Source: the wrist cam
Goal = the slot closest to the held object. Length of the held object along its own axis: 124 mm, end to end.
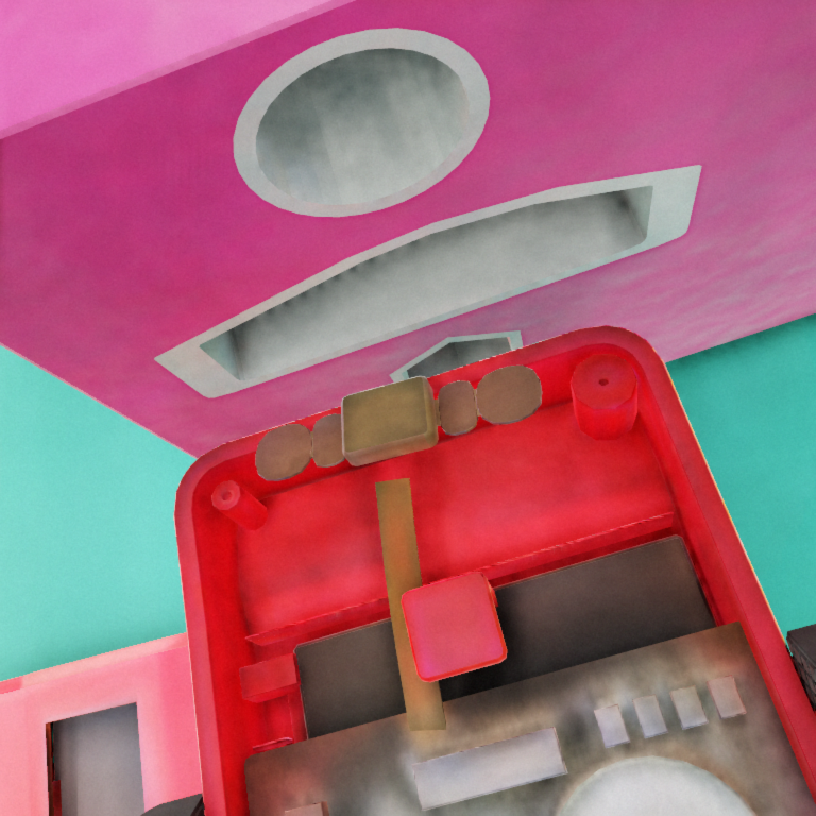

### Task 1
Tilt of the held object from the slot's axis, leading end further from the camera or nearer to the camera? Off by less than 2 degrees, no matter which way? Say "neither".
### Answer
Further

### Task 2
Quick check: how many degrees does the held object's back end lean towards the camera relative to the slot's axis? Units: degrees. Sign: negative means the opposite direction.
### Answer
7

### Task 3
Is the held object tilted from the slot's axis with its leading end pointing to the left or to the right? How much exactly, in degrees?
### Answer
Right, 1 degree

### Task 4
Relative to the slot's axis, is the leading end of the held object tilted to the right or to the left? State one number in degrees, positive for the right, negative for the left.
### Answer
1

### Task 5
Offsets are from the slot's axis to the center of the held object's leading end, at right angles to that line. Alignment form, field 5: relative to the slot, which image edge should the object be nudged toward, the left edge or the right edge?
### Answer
Right edge

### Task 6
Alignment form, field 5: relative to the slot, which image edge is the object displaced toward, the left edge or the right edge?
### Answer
Left edge

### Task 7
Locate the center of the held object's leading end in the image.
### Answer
(404,401)

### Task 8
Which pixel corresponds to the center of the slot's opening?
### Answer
(424,281)

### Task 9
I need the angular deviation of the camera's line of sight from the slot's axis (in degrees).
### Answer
61 degrees

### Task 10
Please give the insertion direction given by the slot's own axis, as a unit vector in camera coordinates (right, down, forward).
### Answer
[-0.26, -0.90, 0.36]

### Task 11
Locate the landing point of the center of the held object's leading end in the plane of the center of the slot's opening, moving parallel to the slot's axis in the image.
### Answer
(374,297)
